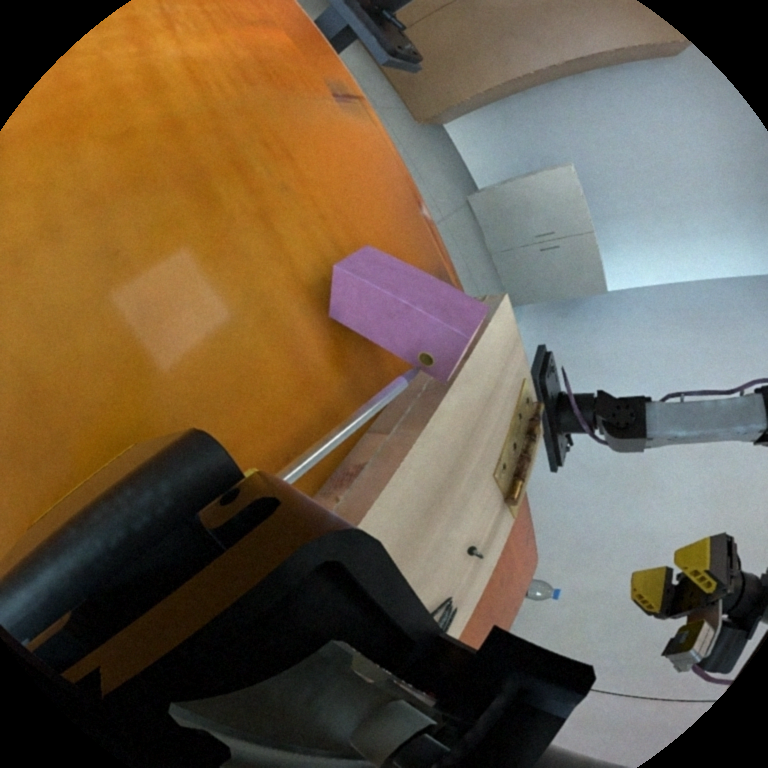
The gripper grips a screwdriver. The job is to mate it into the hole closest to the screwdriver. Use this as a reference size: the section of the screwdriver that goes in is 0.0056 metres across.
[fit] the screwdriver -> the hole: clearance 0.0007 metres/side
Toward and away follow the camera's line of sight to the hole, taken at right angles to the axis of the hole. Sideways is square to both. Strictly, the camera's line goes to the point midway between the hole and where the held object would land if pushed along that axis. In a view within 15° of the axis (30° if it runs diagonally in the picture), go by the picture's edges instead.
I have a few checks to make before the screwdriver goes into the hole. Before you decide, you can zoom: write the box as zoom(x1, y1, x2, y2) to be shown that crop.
zoom(360, 310, 460, 410)
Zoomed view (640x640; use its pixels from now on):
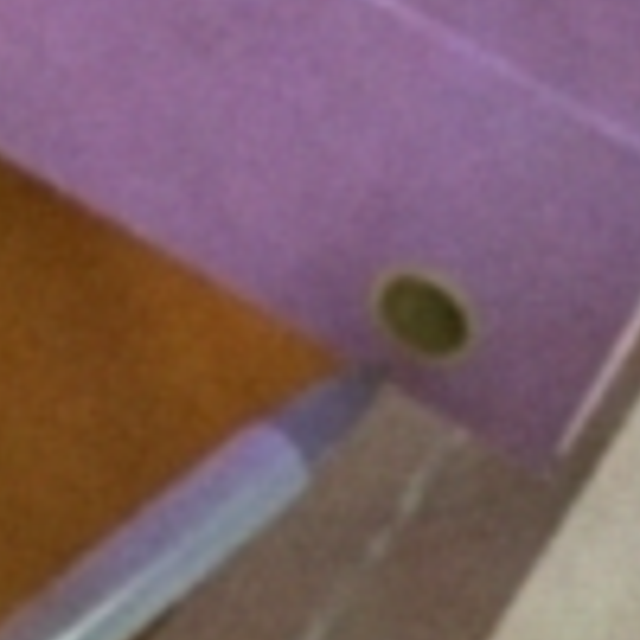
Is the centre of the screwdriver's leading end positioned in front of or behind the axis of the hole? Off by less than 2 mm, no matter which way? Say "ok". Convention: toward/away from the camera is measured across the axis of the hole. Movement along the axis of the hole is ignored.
Behind
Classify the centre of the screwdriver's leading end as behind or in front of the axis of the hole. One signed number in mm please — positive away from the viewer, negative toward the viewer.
3.5
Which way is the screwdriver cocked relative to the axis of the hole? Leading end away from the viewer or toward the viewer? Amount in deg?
2° away
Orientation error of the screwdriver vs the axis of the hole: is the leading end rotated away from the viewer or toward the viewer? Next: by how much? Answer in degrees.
2° away
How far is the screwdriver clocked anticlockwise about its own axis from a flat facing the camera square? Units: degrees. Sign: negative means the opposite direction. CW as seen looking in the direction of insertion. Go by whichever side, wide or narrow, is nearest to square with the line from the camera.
7
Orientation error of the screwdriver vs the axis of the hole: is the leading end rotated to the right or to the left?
Right
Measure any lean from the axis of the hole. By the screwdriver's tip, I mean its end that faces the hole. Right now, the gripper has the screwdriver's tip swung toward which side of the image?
Right
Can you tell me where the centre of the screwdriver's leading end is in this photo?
[384, 368]
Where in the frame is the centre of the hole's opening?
[423, 316]
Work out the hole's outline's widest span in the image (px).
99
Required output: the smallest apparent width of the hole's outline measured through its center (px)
68
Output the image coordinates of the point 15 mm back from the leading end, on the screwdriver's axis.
[254, 476]
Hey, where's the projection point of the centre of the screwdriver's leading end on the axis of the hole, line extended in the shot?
[404, 341]
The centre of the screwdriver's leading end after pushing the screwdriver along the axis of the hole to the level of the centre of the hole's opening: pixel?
[403, 343]
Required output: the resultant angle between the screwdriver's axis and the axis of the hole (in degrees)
10
